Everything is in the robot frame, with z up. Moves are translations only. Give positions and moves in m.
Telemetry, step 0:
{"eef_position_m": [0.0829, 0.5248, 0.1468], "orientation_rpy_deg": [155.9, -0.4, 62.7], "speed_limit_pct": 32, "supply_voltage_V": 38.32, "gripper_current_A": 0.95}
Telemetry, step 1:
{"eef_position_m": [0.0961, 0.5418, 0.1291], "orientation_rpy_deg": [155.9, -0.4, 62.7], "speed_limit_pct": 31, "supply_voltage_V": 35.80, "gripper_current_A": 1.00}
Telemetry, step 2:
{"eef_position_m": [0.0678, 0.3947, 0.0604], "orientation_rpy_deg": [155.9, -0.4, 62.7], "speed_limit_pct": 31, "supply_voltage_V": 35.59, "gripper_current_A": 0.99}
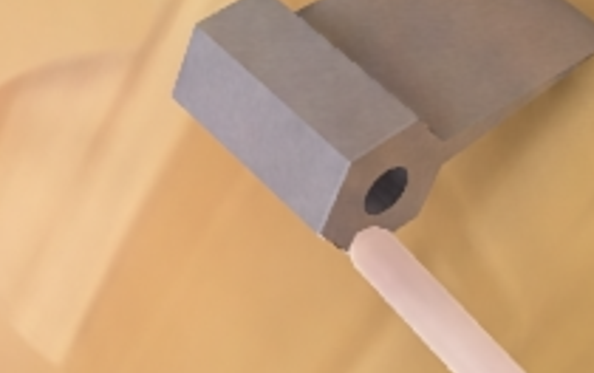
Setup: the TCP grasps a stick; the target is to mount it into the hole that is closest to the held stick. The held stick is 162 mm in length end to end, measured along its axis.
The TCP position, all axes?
[0.0678, 0.3947, 0.0604]
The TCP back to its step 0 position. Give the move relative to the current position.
[0.0151, 0.1301, 0.0864]
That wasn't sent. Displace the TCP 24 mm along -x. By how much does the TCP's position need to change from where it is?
[-0.0240, 0.0000, 0.0000]
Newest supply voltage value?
35.59 V
